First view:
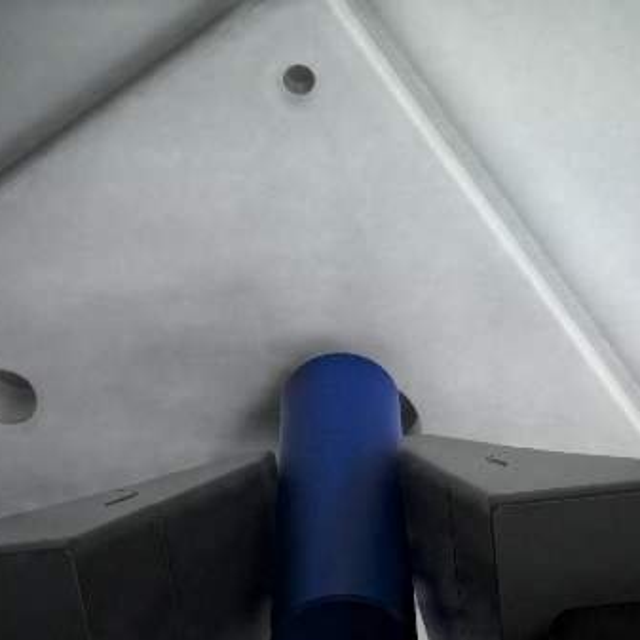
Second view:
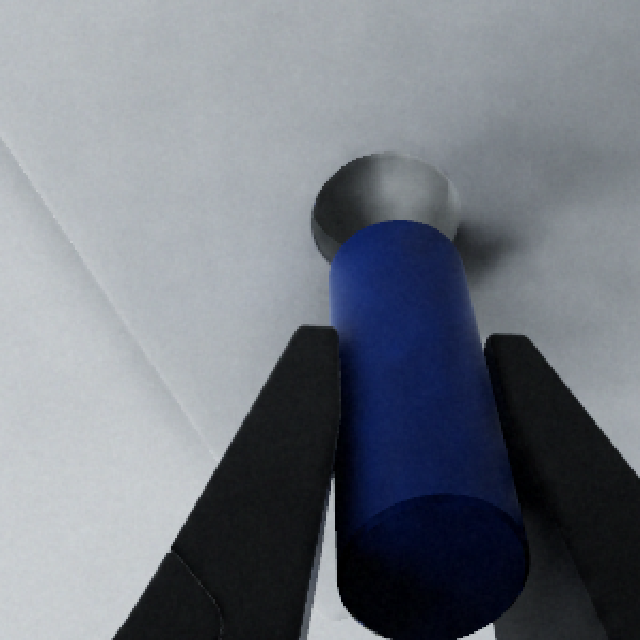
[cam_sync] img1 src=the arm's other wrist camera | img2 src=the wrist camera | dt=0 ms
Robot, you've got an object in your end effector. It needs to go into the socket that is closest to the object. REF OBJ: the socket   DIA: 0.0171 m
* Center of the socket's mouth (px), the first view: (358, 430)
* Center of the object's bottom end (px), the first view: (340, 401)
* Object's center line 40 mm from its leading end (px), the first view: (343, 597)
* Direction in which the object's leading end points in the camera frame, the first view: [-0.03, -0.54, 0.84]
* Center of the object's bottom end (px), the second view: (396, 277)
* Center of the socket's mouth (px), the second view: (386, 219)
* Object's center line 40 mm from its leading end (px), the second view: (425, 502)
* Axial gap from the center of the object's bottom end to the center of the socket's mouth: 2 mm
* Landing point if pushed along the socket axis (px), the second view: (394, 268)
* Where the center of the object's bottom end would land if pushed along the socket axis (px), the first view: (341, 392)
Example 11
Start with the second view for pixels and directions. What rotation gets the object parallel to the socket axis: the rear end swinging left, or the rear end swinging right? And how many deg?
Right, 3°
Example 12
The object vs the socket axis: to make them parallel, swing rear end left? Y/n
No
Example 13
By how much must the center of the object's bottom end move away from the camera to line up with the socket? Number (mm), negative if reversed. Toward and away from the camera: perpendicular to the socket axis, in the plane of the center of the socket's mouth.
-7
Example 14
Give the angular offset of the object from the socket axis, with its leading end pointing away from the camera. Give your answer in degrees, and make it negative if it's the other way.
2
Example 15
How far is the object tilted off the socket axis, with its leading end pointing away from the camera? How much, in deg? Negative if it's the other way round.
2
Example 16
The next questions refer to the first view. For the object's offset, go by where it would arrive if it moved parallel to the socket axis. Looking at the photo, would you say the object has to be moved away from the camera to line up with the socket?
Yes
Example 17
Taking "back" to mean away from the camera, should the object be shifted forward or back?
back
